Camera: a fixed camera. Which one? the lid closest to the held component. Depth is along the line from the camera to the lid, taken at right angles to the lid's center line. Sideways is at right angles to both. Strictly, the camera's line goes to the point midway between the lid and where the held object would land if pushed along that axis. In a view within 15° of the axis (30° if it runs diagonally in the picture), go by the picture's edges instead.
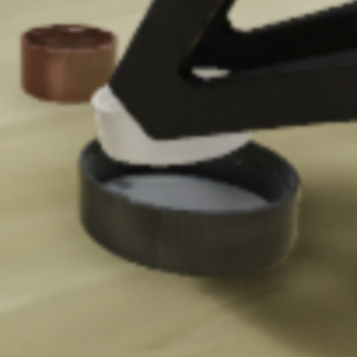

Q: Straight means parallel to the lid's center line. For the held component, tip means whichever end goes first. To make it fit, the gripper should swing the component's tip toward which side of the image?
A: Left
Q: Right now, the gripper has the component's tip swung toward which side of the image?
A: Right
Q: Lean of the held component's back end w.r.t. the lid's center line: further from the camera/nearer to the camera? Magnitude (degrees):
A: 2° further
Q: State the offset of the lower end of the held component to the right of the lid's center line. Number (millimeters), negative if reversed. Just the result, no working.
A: -2
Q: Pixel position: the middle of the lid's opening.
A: (184, 164)
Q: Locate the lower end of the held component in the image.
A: (174, 139)
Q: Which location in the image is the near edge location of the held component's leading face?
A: (172, 167)
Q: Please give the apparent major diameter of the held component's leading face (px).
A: 152
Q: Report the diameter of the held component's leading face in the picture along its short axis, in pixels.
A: 51
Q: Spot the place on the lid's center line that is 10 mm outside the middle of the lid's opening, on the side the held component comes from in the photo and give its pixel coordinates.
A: (186, 120)
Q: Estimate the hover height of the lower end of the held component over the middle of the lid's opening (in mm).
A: 5
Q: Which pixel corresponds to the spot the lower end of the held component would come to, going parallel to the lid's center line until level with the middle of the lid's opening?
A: (173, 162)
